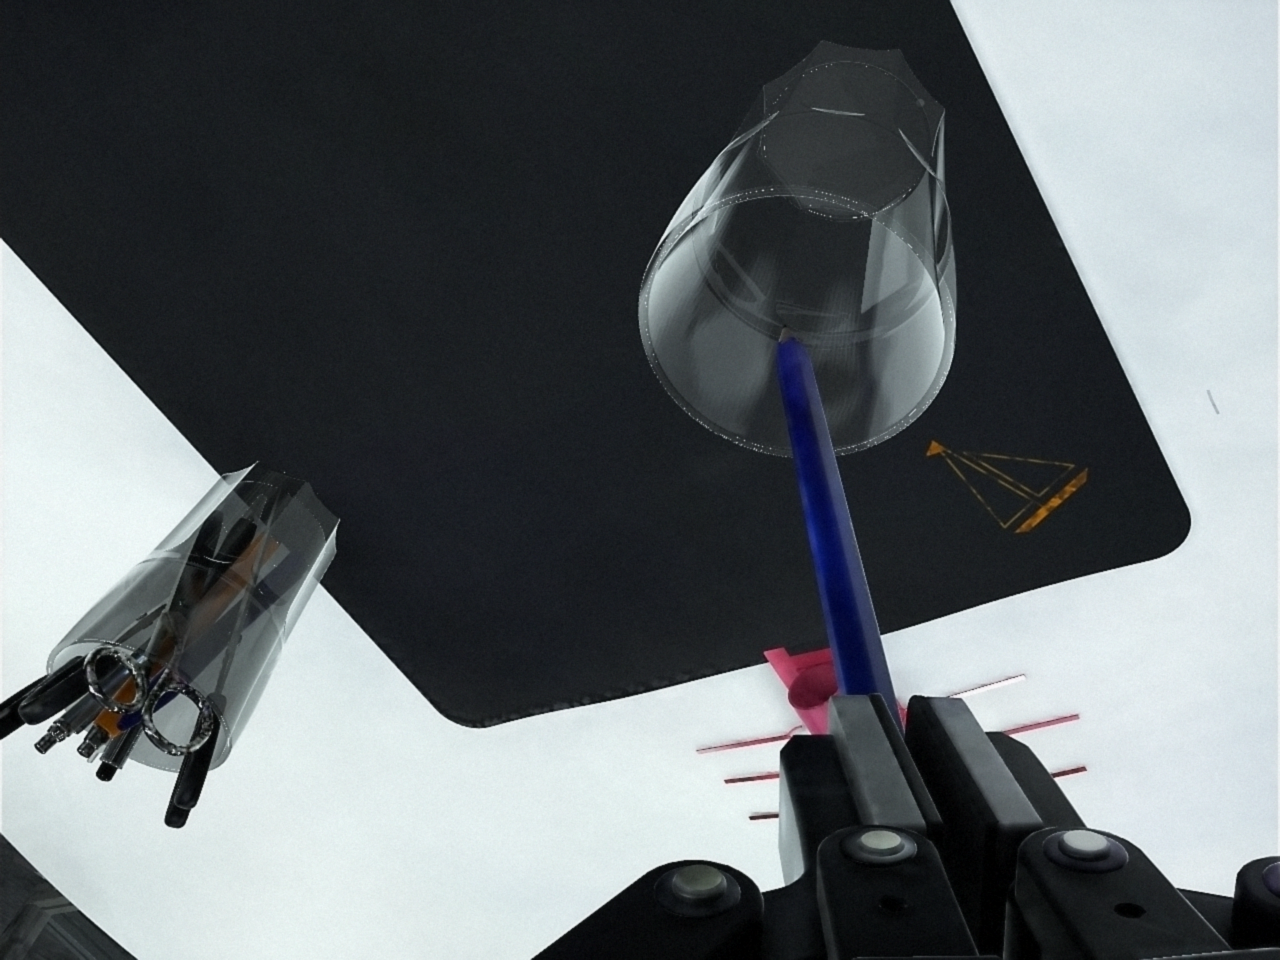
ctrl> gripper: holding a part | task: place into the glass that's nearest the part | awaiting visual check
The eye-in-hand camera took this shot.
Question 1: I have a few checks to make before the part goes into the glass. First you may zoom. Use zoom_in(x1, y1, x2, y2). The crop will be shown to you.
zoom_in(480, 60, 1080, 660)
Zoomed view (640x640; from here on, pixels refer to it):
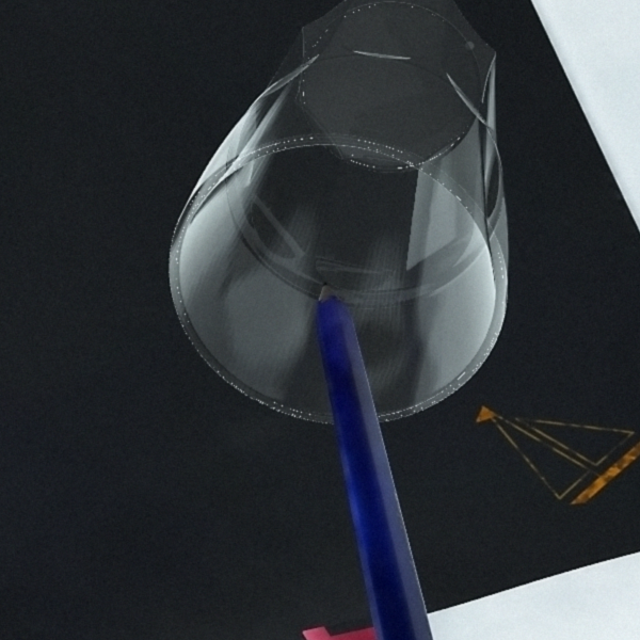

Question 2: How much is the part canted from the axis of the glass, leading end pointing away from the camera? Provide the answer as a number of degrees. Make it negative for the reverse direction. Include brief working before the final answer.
Leading end at (324, 283)
50 mm back along its center line: (347, 383)
If it were straight, that would be at (285, 417)
The difference has a component of 42.1 px closer to the camera
At about 4.04 px/mm, that's 42.1 / 4.04 = 10.4 mm
Its tail end leans asin(10.4 / 50) = 12° that way, so its leading end points farther from the camera
=> 12

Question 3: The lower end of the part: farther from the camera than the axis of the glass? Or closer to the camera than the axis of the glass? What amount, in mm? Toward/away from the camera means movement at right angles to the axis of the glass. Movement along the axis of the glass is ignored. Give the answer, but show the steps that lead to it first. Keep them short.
Leading end at (324, 283), glass at (332, 292)
Gap along the axis ≈ 4.2 mm
Pushed straight in, it lands at (327, 273)
Its miss has a component of 16.9 px closer to the camera
Scale that way ≈ 3.7 px/mm
Offset = 16.9 / 3.7 = 4.6 mm
=> 4.6 mm closer
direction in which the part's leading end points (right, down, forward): [0.01, -0.50, 0.87]
